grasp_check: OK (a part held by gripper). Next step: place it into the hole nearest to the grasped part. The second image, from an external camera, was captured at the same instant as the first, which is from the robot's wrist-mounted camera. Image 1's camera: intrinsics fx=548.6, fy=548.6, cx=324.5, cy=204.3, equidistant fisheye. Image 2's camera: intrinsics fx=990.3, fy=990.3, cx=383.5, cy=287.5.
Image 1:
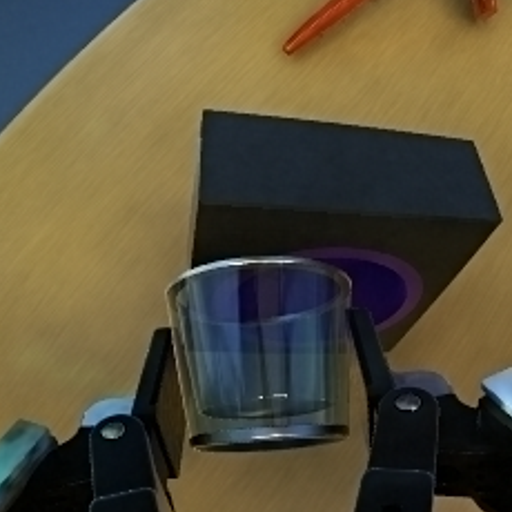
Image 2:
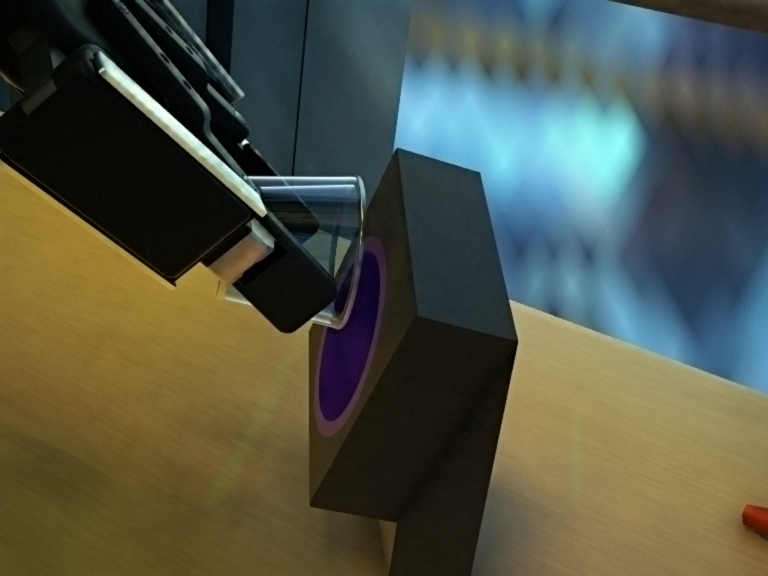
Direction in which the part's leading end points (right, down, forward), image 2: [0.97, 0.11, 0.23]
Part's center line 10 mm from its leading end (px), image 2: (317, 248)
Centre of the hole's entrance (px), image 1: (317, 306)
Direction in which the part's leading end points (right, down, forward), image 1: [-0.11, -0.87, 0.48]
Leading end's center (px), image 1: (258, 293)
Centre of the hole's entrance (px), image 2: (347, 335)
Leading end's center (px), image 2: (348, 252)
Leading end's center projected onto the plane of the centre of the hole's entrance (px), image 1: (257, 277)
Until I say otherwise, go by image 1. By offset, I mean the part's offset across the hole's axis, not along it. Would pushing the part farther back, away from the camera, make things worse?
No
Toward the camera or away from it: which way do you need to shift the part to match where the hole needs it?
Away
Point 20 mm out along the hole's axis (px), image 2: (286, 320)
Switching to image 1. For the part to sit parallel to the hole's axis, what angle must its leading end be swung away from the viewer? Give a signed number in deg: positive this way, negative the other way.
8
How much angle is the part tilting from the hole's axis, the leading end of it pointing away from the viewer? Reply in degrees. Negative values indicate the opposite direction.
-8
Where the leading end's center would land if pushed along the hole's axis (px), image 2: (362, 256)
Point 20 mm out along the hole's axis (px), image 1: (325, 367)
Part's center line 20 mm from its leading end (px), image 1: (263, 366)
